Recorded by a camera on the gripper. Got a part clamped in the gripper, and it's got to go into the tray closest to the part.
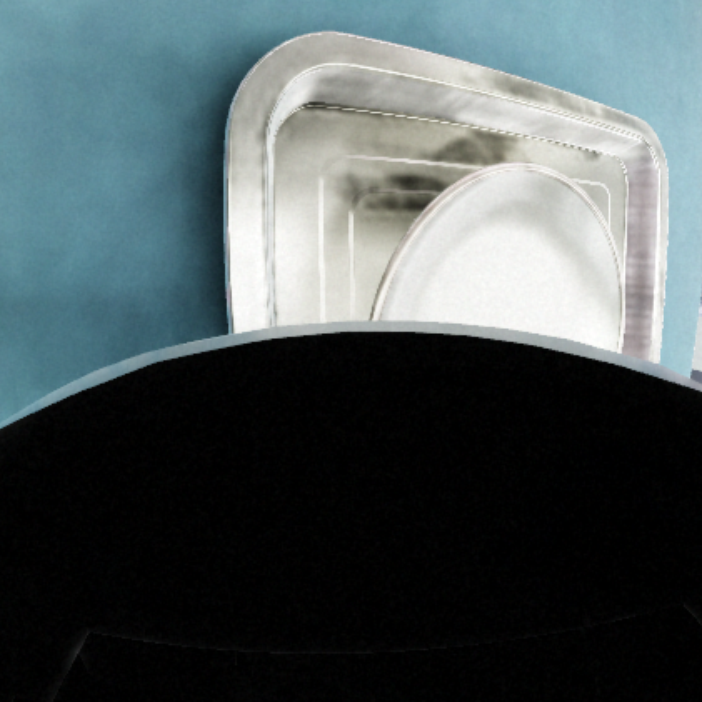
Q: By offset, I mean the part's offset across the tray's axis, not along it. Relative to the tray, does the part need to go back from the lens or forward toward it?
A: Back from the lens, 17.7 mm.
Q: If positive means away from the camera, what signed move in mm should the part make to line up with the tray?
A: +17.7 mm
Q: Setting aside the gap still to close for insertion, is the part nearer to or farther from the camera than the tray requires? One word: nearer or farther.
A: nearer
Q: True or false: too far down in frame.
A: True
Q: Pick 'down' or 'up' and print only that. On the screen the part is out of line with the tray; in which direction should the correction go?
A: up
